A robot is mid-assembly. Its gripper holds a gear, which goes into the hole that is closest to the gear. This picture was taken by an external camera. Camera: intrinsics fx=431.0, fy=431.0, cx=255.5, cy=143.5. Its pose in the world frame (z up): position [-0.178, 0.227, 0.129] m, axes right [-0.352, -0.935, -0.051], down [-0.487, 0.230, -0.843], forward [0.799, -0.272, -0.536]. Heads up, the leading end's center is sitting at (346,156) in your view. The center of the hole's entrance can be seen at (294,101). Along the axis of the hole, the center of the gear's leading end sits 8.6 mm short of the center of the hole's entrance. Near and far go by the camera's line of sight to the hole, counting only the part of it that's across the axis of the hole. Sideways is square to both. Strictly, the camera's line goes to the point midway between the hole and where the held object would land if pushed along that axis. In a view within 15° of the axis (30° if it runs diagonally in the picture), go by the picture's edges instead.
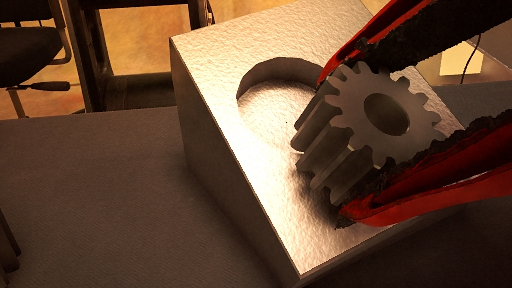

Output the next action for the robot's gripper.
Swing the gear's rear end 8 degrees left and 9 degrees to the near side, pivoting on its leading end. Shift the gear 25.8 mm left and 17.8 mm to the far side. Then push it straight in.
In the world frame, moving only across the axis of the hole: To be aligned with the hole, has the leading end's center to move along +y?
Yes
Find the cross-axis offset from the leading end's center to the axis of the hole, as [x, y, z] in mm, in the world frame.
[26.8, 5.3, 15.5]
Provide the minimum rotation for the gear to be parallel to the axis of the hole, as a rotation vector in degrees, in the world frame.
[-10, 0, -6]
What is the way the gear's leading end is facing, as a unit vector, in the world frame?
[0.49, 0.21, -0.85]
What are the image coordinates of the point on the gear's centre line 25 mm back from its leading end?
(386,114)
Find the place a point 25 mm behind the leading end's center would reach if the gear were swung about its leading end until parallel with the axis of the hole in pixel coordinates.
(372,117)
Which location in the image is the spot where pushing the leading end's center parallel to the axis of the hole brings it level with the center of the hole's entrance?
(338,167)
